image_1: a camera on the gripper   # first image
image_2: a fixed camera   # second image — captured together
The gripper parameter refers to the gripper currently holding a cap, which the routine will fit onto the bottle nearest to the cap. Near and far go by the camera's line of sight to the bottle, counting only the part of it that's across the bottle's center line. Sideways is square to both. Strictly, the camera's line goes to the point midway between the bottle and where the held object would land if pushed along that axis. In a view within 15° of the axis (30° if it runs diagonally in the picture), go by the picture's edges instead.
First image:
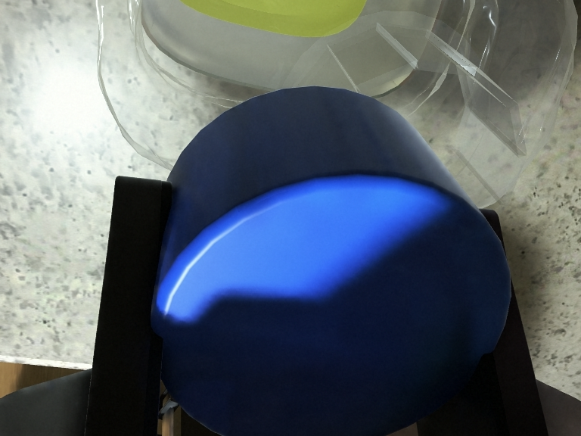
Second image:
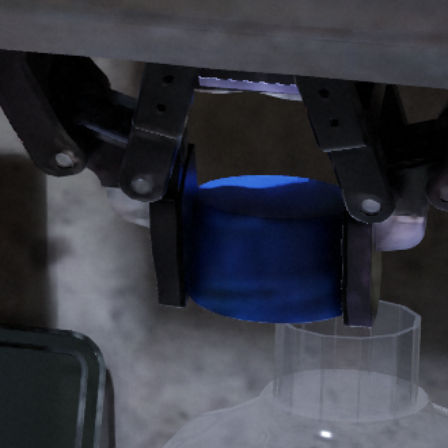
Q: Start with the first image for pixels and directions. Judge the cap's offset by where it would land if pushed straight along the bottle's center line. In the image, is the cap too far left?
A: Yes
